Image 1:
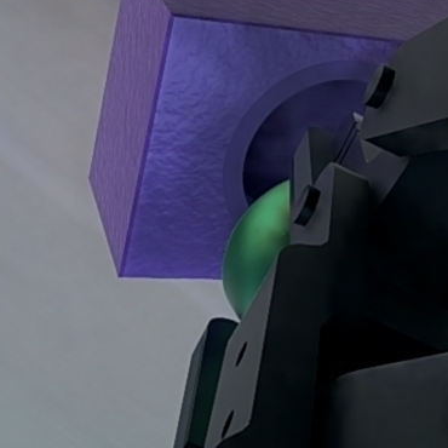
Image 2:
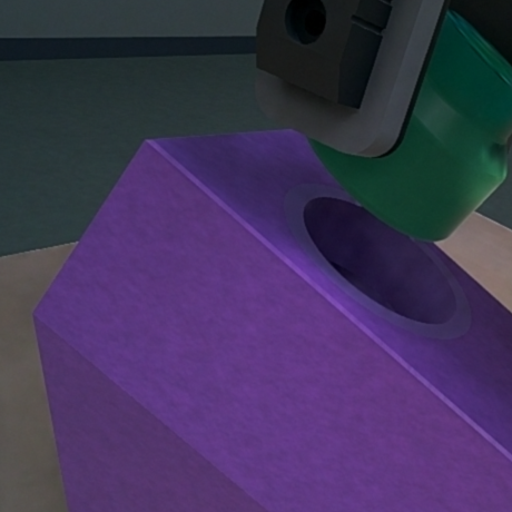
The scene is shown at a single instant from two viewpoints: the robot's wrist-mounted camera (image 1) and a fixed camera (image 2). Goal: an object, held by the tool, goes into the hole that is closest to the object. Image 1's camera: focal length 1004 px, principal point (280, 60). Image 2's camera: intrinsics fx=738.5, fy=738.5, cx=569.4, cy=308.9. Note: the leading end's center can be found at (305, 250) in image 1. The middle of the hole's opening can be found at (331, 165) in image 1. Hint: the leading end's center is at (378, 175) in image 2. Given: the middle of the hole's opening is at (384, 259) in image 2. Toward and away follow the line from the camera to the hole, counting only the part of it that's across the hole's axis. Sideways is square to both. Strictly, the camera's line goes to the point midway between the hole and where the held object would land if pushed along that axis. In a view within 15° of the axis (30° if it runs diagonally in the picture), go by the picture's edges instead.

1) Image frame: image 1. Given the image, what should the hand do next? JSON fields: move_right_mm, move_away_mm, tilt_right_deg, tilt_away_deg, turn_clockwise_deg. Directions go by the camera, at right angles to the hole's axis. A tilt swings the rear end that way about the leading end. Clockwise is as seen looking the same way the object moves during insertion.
{"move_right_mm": 12.5, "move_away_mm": -1.1, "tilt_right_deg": -3, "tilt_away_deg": -4, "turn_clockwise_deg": 0}
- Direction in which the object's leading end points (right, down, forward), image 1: [-0.39, -0.37, 0.84]
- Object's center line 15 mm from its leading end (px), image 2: (437, 113)
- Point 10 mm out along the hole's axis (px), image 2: (415, 221)
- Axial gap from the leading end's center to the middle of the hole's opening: 1.51 cm
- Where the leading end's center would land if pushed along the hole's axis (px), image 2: (329, 238)
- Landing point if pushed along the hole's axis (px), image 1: (279, 207)
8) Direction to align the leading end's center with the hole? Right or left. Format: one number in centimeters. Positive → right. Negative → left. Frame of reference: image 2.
0.99
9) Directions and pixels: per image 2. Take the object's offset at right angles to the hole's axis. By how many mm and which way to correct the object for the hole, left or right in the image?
9.9 mm right
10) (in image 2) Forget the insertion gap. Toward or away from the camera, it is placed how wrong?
Too much toward the camera
